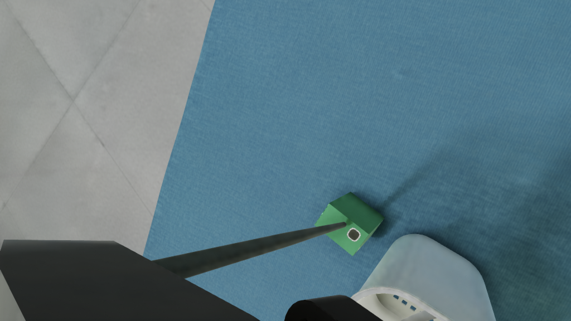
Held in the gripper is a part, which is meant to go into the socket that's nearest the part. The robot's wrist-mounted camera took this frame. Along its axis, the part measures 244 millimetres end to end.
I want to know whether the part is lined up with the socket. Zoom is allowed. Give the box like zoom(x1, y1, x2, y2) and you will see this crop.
zoom(300, 170, 400, 270)
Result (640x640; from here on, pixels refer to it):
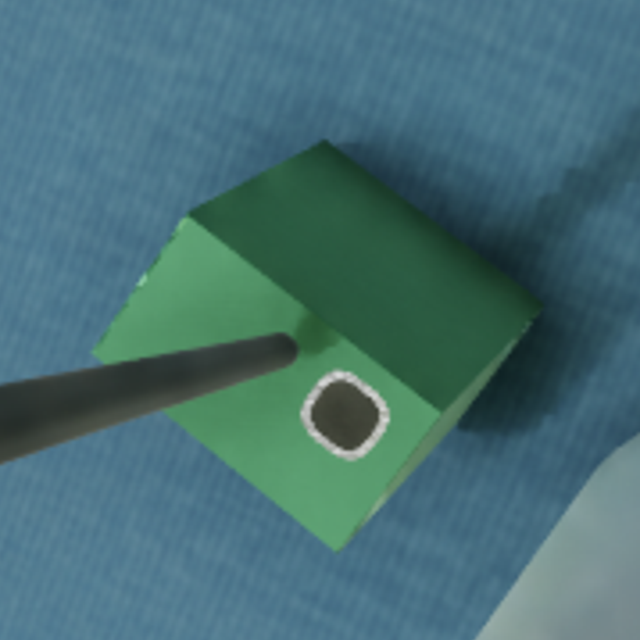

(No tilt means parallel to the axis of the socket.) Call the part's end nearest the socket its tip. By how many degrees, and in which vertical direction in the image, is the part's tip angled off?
7° down

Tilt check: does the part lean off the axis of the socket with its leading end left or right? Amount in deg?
right, 3°

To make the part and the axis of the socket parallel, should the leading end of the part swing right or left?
left

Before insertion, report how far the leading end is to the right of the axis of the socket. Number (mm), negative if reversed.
-4.8

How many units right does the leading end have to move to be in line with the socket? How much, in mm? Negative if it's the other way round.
4.8

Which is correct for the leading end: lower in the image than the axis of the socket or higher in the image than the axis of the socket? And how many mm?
higher, 7.1 mm

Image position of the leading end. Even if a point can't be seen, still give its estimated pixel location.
x=284, y=349

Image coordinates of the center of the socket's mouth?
x=344, y=415

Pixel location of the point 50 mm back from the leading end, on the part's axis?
x=73, y=404

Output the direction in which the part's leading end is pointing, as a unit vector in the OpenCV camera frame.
[0.47, 0.06, 0.88]

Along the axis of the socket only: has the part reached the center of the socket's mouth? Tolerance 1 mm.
no

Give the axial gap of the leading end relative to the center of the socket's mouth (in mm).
4.8 mm

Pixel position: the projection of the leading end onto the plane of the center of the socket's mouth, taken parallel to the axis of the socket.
x=298, y=338
